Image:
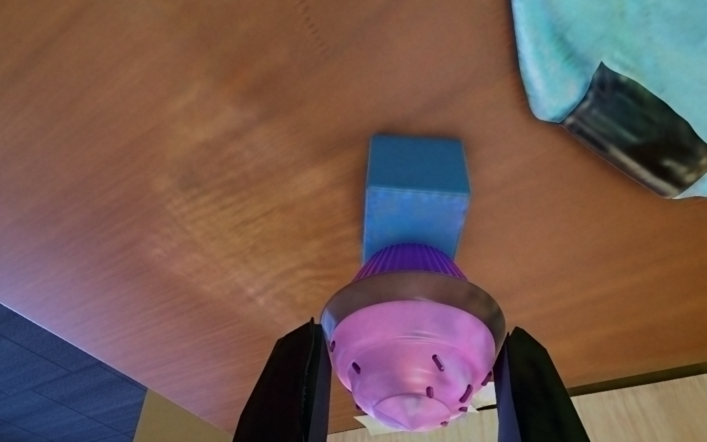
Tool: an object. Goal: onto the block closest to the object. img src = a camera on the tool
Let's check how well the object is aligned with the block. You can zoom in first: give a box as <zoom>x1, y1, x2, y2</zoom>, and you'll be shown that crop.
<zoom>150, 2, 590, 442</zoom>
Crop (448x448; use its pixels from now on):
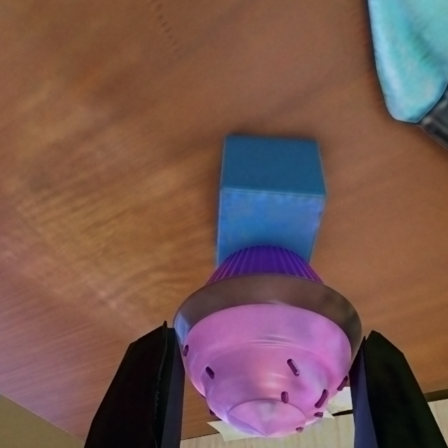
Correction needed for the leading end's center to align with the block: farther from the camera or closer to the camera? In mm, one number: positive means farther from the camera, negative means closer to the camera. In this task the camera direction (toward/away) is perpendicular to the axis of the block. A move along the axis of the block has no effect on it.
-4
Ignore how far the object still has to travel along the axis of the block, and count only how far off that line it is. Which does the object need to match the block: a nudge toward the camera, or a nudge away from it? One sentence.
It needs a nudge toward the camera.
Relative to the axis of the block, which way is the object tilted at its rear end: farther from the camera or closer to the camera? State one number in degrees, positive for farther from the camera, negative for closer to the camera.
-1
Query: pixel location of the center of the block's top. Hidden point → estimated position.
x=262, y=262
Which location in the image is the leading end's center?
x=264, y=274
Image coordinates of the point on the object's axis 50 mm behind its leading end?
x=266, y=427
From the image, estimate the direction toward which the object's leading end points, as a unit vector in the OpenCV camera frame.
[0.08, -0.67, 0.74]
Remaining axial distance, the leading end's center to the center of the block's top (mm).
2 mm
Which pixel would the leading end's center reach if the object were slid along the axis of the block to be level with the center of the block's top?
x=264, y=270
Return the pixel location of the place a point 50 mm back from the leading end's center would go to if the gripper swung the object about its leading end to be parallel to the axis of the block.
x=265, y=428
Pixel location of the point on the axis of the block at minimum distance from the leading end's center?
x=262, y=267
